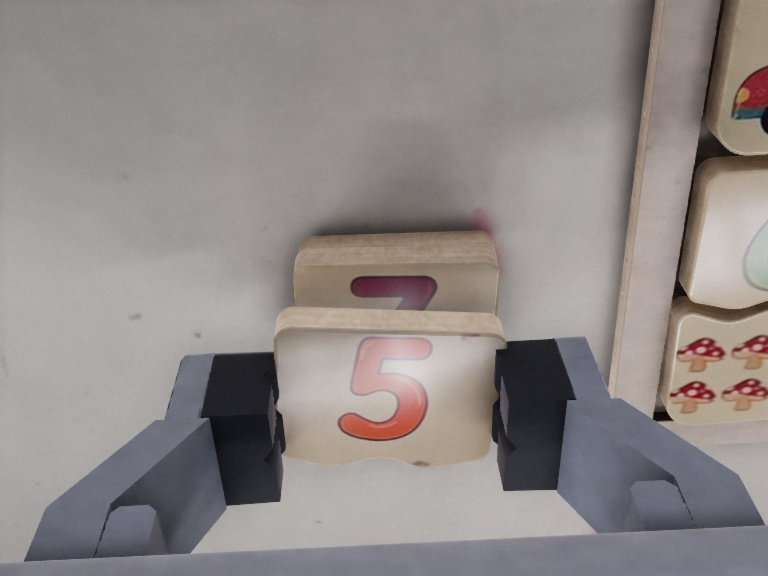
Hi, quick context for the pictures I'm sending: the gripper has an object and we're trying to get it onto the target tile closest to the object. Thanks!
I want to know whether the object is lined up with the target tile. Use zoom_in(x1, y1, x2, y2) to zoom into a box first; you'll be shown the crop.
zoom_in(220, 120, 610, 510)
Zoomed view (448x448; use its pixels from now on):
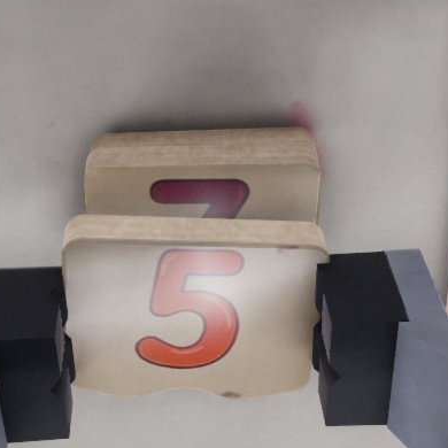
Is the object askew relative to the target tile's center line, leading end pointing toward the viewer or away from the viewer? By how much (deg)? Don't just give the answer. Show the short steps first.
If it were straight, the object would be seen about 39° from end-on
It's seen about 39° from end-on
Its back end leans 39 - 39 = 0°
Answer: 0 deg
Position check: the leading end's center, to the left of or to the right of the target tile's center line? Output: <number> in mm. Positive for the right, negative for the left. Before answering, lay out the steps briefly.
Leading end at (190, 298), target tile at (203, 242)
Gap along the axis ≈ 13.4 mm
Pushed straight on, it lands at (187, 243)
Its miss has a component of 15.6 px to the left
Scale that way ≈ 6.45 px/mm
Offset = 15.6 / 6.45 = 2.4 mm
Answer: -2.4
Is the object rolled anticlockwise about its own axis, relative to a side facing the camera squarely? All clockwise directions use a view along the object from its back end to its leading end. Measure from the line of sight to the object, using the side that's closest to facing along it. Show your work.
Across its leading end, its midline runs from (65, 295) to (312, 301)
Square to the camera, that would run from (66, 305) to (313, 291)
So it's rolled about 6° clockwise
Answer: No
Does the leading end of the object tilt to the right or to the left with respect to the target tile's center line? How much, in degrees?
0 deg
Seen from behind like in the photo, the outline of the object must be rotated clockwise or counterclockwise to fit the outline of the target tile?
counterclockwise
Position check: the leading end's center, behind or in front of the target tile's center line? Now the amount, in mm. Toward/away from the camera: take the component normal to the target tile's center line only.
0.0 mm
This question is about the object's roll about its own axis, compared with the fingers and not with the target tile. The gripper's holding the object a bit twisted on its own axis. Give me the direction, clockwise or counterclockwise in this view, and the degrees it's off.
Clockwise, 5°
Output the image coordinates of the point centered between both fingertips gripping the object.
(190, 291)
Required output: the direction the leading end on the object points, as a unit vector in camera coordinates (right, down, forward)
[-0.03, -0.54, 0.84]
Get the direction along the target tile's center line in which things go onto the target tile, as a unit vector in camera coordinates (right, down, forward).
[-0.03, -0.55, 0.84]
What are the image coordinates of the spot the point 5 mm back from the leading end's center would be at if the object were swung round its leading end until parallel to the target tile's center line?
(191, 321)
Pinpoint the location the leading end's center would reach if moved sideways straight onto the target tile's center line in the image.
(207, 297)
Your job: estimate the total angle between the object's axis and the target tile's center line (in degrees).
1 deg
